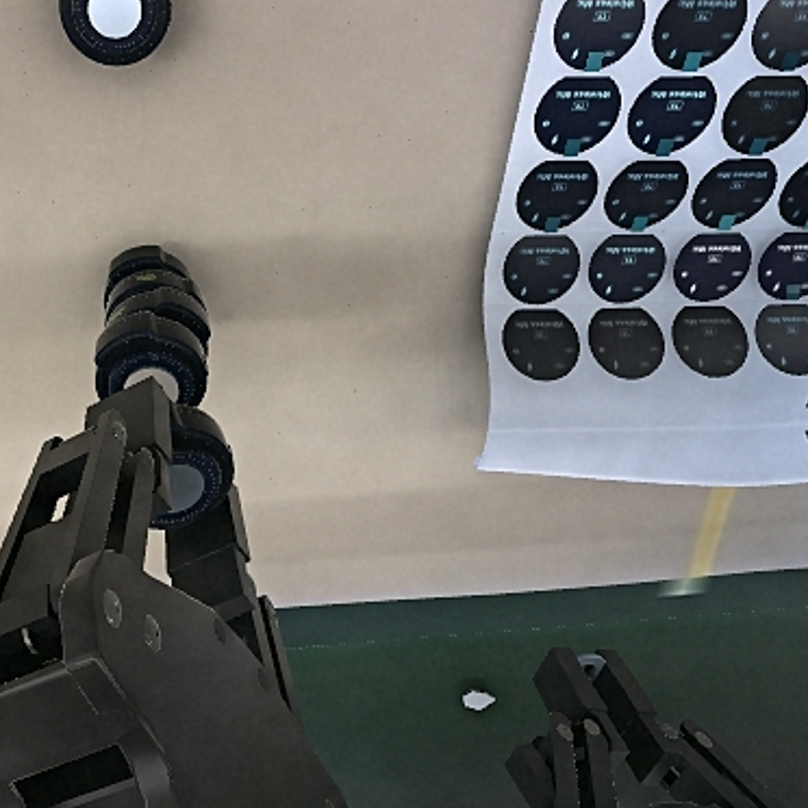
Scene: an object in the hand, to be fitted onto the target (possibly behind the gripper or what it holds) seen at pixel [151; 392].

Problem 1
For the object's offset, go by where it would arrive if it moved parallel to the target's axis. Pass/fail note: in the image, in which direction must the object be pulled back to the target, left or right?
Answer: Left

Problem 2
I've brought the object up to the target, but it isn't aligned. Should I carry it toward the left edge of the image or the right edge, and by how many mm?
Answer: The left edge, 3 mm

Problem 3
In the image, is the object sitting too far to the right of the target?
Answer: Yes

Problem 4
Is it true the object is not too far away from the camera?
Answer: No

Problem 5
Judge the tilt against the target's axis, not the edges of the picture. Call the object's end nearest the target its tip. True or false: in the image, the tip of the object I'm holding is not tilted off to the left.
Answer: False

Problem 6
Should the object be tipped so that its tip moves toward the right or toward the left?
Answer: Its tip should move toward the right.
